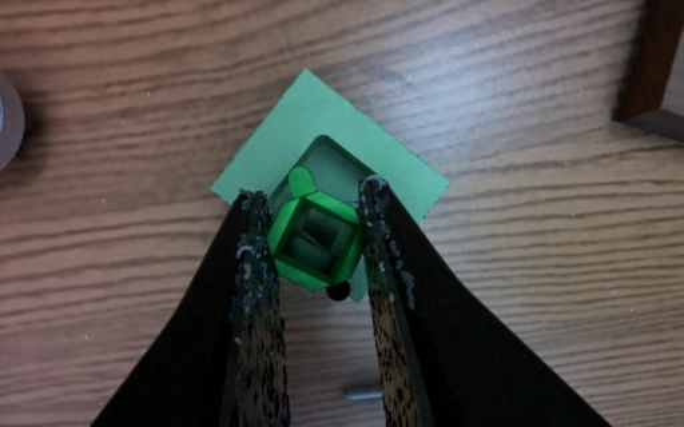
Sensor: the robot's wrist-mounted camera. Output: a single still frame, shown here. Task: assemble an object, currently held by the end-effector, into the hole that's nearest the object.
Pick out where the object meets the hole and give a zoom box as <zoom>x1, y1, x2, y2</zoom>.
<zoom>120, 50, 480, 410</zoom>
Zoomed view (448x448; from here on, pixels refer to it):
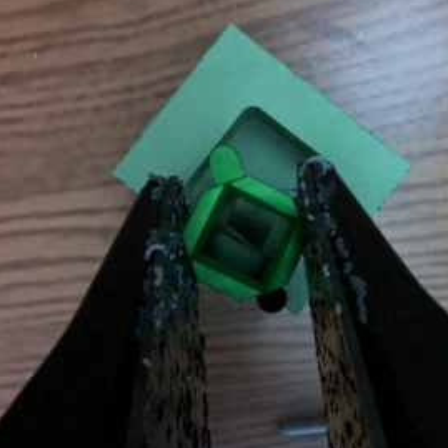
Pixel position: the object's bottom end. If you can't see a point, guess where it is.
[250, 222]
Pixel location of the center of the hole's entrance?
[261, 182]
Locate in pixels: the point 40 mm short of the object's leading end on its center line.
[245, 235]
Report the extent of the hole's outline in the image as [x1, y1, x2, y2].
[178, 100, 342, 264]
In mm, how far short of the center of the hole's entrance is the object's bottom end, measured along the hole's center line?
Unclear when looking along the axis: roughly 0 to 13 mm. A look from the side would help.
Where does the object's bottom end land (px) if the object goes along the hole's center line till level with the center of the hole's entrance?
[250, 222]
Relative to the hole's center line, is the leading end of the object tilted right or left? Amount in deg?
right, 1°
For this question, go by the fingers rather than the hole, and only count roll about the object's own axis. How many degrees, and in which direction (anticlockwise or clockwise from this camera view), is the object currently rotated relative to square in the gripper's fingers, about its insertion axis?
32°, clockwise
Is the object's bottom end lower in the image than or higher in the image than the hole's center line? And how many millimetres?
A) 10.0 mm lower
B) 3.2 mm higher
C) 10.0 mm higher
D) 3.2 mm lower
A
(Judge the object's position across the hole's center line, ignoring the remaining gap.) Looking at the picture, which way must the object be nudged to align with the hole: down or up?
Up
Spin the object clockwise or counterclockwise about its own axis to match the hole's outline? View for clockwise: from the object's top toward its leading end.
clockwise
